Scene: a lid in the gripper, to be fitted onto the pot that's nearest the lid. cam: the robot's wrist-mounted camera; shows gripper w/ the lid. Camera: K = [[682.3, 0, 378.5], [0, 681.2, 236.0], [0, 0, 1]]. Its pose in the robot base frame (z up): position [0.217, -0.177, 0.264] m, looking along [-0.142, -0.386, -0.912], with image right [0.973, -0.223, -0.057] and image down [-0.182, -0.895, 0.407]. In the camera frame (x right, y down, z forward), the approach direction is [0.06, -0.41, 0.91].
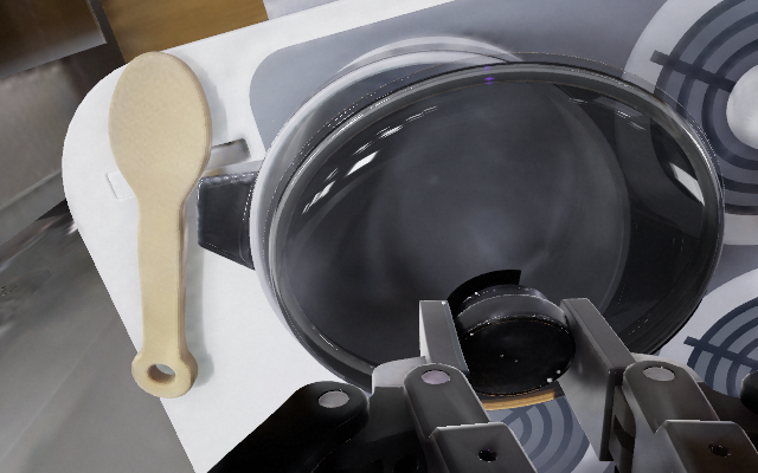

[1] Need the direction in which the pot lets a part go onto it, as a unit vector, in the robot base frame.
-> [0.00, 0.00, -1.00]
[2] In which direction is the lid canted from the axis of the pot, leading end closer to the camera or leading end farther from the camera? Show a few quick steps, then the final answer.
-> Leading end at (488, 253)
30 mm back along its center line: (507, 341)
If it were straight, that would be at (500, 309)
The difference has a component of 35.8 px farther from the camera
At about 3.67 px/mm, that's 35.8 / 3.67 = 9.8 mm
Its back end leans asin(9.8 / 30) = 19° that way, so its leading end points closer to the camera
Answer: closer
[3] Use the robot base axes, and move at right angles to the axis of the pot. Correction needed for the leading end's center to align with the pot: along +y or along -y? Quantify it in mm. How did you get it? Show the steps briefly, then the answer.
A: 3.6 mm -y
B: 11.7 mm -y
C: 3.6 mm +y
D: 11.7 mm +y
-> Move right ≈ -14.9 mm, along [1.00, -0.07, 0.00]
Move farther from the camera ≈ 12.7 mm, along [-0.07, -1.00, 0.00]
y: -14.9 × -0.07 + 12.7 × -1.0 = -11.7 mm
Answer: B
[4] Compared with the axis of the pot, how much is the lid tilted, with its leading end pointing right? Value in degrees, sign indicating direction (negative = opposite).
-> -2
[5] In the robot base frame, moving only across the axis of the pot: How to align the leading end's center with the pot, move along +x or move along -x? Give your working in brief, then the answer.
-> Move right ≈ -14.9 mm, along [1.00, -0.07, 0.00]
Move farther from the camera ≈ 12.7 mm, along [-0.07, -1.00, 0.00]
x: -14.9 × 1.0 + 12.7 × -0.07 = -15.8 mm
Answer: -x
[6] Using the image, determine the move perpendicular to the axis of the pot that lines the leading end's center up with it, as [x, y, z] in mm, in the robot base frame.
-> [-15.8, -11.7, 0.0]
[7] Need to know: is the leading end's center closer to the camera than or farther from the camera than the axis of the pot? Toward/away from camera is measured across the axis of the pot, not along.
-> closer
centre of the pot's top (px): (436, 245)
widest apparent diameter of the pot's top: 385 px
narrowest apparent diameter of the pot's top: 347 px
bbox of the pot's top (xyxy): [248, 52, 632, 400]
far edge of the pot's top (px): (457, 400)
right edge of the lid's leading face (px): (717, 221)
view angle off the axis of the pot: 25°
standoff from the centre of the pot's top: 36.4 mm
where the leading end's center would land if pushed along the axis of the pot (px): (478, 204)
